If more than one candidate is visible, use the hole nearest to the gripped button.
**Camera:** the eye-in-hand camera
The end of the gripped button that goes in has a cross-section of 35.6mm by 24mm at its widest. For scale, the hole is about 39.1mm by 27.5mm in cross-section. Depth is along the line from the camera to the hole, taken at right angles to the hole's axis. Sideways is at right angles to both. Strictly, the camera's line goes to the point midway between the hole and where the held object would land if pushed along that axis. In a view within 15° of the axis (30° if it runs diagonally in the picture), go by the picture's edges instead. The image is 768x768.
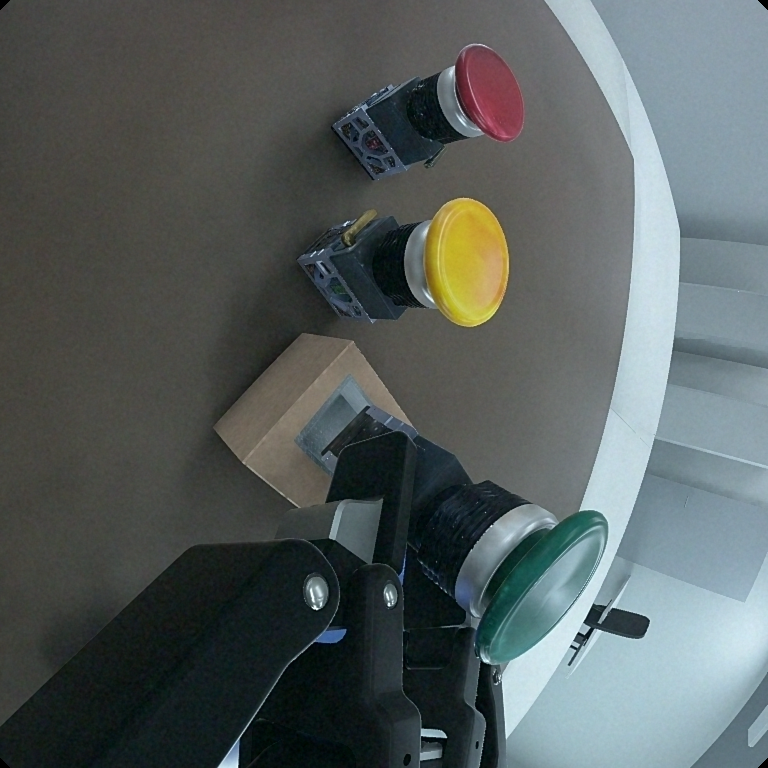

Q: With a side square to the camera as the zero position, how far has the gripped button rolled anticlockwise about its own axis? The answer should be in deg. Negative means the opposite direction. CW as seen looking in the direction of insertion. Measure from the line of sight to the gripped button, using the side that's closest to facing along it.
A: -6.1
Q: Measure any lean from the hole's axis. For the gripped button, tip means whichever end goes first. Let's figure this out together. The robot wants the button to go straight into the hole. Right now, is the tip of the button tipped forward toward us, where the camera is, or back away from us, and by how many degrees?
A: Back away from us, 6.4 degrees.
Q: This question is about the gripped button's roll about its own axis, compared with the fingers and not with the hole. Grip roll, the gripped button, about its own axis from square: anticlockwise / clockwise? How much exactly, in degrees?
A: Clockwise, 0.1 degrees
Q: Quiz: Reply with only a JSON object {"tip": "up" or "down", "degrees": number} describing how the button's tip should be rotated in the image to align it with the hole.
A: {"tip": "down", "degrees": 6.9}
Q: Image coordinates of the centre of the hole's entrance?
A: (354, 443)
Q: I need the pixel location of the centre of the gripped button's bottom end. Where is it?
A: (371, 459)
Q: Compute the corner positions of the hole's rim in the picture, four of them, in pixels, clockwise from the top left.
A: (350, 380), (400, 445), (358, 497), (297, 439)
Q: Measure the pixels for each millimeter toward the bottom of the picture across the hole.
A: 2.7
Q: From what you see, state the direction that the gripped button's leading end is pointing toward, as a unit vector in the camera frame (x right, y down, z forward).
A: [-0.50, -0.23, 0.83]
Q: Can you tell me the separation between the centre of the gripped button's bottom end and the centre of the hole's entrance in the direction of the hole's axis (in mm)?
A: 12.0 mm
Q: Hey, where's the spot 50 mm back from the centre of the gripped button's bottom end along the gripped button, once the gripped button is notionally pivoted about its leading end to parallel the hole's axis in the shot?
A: (490, 521)
